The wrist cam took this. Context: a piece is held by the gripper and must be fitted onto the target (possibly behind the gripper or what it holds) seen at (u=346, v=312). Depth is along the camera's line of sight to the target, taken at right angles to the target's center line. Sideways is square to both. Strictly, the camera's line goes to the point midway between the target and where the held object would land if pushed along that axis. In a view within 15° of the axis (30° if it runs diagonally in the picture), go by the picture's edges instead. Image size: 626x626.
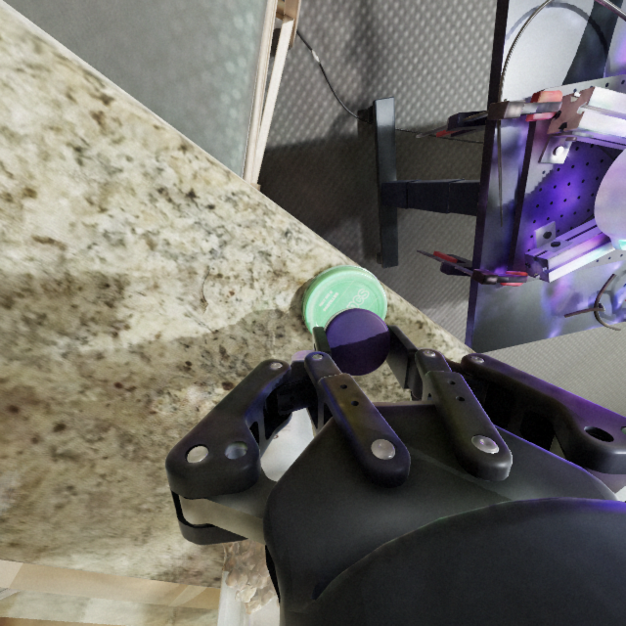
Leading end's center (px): (352, 339)
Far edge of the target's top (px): (364, 342)
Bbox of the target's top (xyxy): [304, 271, 387, 348]
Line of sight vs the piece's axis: 14°
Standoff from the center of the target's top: 51.6 mm
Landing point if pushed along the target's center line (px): (335, 306)
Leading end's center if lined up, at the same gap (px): (367, 345)

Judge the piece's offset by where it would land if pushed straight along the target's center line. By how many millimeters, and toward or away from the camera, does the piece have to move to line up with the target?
9.8 mm away from the camera.

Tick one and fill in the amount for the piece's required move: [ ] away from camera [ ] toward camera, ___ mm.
Away from camera, 9.8 mm

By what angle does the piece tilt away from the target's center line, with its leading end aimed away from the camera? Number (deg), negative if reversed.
22

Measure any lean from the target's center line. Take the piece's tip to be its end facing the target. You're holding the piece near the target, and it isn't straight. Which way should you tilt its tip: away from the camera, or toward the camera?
toward
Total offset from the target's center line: 11.5 mm
